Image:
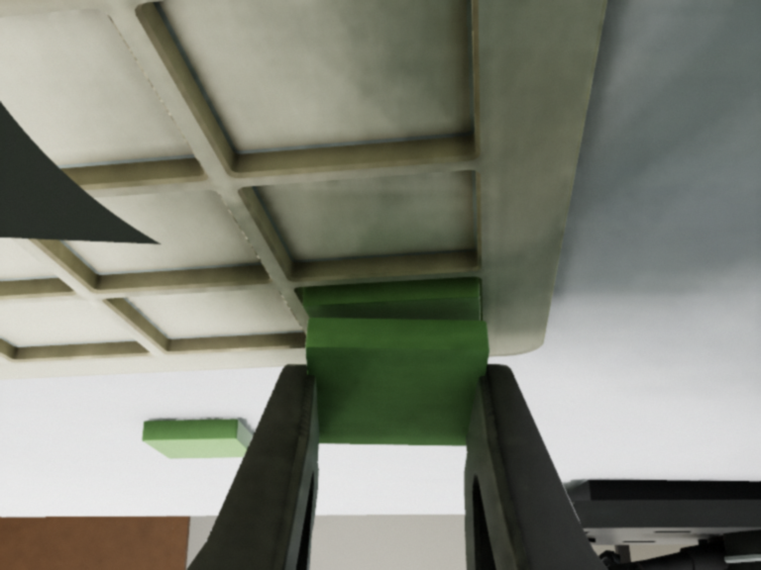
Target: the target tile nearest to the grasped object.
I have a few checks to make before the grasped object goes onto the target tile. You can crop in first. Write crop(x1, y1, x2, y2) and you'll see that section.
crop(170, 200, 490, 520)
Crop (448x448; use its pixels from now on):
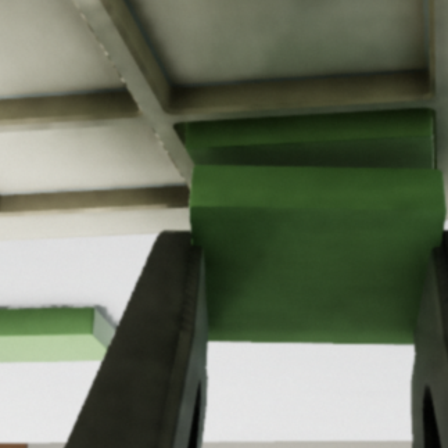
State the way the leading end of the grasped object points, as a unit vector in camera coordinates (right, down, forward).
[0.01, -0.74, 0.67]
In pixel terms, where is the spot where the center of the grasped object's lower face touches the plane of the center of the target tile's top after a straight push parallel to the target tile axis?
(313, 184)
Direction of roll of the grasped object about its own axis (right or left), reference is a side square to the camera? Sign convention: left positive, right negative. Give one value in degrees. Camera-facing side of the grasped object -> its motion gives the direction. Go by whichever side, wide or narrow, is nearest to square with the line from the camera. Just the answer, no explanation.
-2
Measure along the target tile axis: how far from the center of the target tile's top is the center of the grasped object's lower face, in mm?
6 mm
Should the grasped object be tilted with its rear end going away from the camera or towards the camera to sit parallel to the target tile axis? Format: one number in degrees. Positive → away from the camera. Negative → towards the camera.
19
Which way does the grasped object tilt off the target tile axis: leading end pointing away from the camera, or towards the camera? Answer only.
Away
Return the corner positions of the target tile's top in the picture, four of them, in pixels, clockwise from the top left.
(182, 148), (434, 134), (436, 214), (227, 224)
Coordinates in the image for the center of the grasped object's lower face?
(314, 240)
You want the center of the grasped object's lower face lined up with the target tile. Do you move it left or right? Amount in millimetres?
1 mm right
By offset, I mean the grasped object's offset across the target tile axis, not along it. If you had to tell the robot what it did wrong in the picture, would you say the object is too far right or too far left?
I'd say it's too far left.
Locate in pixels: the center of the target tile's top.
(320, 184)
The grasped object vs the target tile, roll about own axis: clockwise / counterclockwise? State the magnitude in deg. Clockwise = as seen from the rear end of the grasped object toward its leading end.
8 degrees clockwise
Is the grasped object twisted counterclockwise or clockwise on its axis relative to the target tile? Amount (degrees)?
8 degrees clockwise
